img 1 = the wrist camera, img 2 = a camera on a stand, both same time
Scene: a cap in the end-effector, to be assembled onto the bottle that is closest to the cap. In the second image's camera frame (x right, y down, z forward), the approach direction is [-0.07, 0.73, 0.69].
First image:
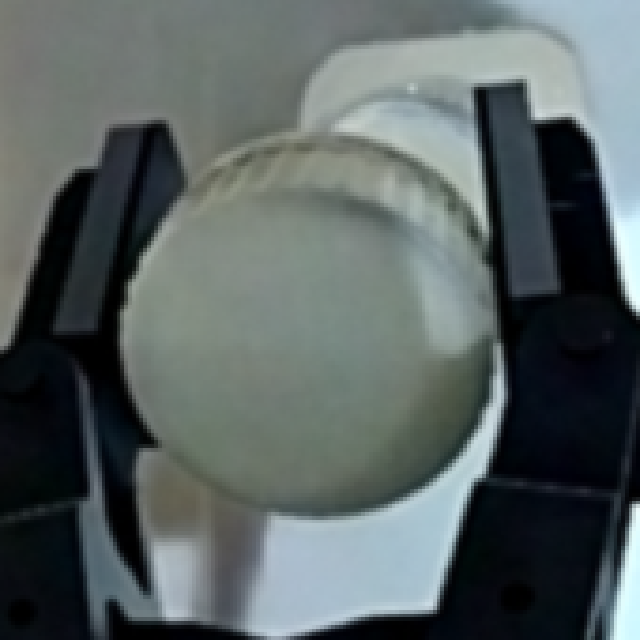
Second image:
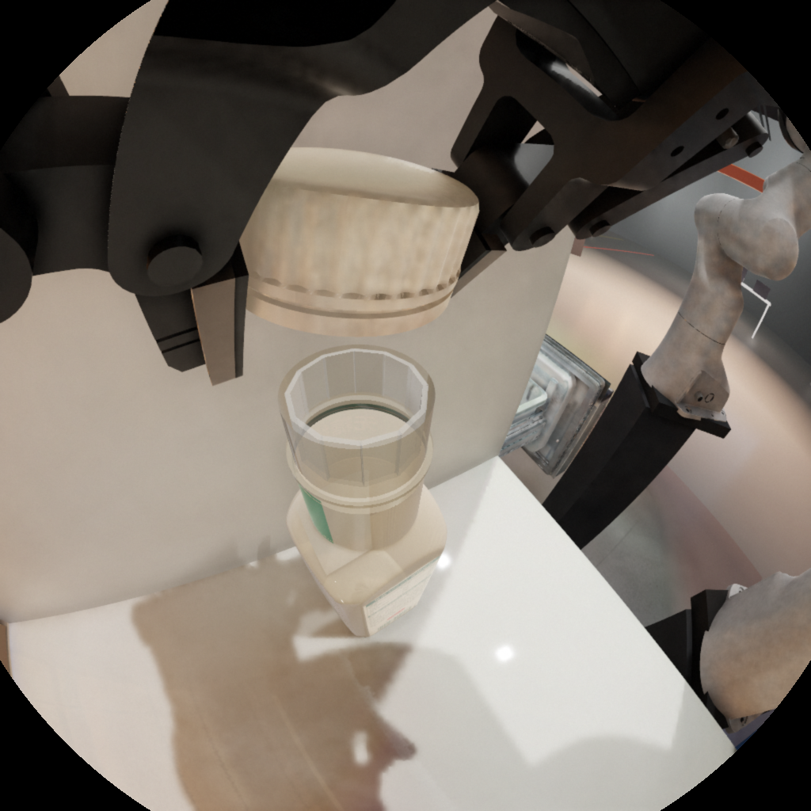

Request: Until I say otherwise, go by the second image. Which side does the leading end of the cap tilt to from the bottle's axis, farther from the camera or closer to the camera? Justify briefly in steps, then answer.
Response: If it were straight, the cap would be seen about 71° from end-on
It's seen about 63° from end-on
Its back end leans 71 - 63 = 8° closer to the camera, so its leading end points farther from the camera
So: Farther
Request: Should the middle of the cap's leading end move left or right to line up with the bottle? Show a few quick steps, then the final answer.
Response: Leading end at (339, 267), bottle at (356, 388)
Gap along the axis ≈ 32.0 mm
Pushed straight on, it lands at (346, 398)
Its miss has a component of 10.4 px left
Scale that way ≈ 4.15 px/mm
Offset = 10.4 / 4.15 = 2.5 mm
So: Right
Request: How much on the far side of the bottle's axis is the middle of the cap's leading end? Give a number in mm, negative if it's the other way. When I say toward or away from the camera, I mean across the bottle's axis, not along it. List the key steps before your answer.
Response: The second image: leading end at (339, 267), bottle at (356, 388)
The first image: leading end at (325, 296), bottle at (394, 234)
Let g be the gap along the axis, d the offset away from the second image's camera, and s the offset to the right in the second image
s ≈ -2.5 mm
In the second image it looks 22.2 mm out along the axis: 0.76 g + 0.65 d + 0.01 s = 22.2
In the first image it looks 10.9 mm out along the axis: 0.22 g - 0.92 d - 0.31 s = 10.9
Solving: g = 32.1 mm, d = -3.3 mm
So: -3.3
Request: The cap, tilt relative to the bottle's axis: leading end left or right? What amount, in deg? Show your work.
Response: Leading end at (339, 267)
10 mm back along its center line: (347, 216)
If it were straight, that would be at (339, 214)
The difference has a component of 8.8 px right
At about 5.98 px/mm, that's 8.8 / 5.98 = 1.5 mm
Its back end leans asin(1.5 / 10) = 9° that way, so its leading end points left
So: 9° left
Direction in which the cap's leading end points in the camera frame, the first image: [0.12, -0.20, 0.97]
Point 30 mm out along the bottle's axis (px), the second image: (353, 270)
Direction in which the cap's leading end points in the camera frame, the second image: [-0.23, 0.63, 0.74]
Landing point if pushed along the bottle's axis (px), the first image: (370, 247)
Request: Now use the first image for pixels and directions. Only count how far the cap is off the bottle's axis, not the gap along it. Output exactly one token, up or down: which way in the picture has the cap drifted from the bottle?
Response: down
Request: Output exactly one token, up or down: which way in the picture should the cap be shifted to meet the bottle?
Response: up
